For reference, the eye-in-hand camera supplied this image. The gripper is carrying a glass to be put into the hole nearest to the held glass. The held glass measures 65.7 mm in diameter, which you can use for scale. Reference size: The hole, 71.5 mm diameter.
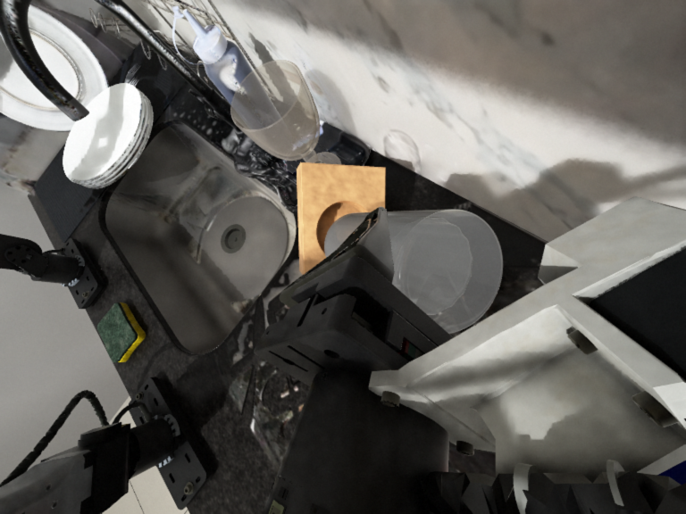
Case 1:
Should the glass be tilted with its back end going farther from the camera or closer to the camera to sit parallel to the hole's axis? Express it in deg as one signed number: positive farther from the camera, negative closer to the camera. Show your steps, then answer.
Leading end at [355, 245]
50 mm back along its center line: [376, 251]
If it were straight, that would be at [376, 250]
The difference has a component of 0.1 px closer to the camera
At about 1.12 px/mm, that's 0.1 / 1.12 = 0.1 mm
Its back end leans asin(0.1 / 50) = 0° that way
So: 0
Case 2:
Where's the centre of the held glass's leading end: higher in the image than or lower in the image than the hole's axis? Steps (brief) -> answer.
Leading end at [355, 245], hole at [346, 232]
Gap along the axis ≈ 43.6 mm
Pushed straight in, it lands at [343, 243]
Its miss has a component of 11.4 px down in the image
Scale that way ≈ 0.86 px/mm
Offset = 11.4 / 0.86 = 13.3 mm
So: Lower
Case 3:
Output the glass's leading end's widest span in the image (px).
65 px
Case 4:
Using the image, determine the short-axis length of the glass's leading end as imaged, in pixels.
61 px
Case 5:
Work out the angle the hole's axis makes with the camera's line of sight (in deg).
17°
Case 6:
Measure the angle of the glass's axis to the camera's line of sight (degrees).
20°
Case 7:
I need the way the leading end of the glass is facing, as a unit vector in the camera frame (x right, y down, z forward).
[-0.28, -0.14, 0.95]
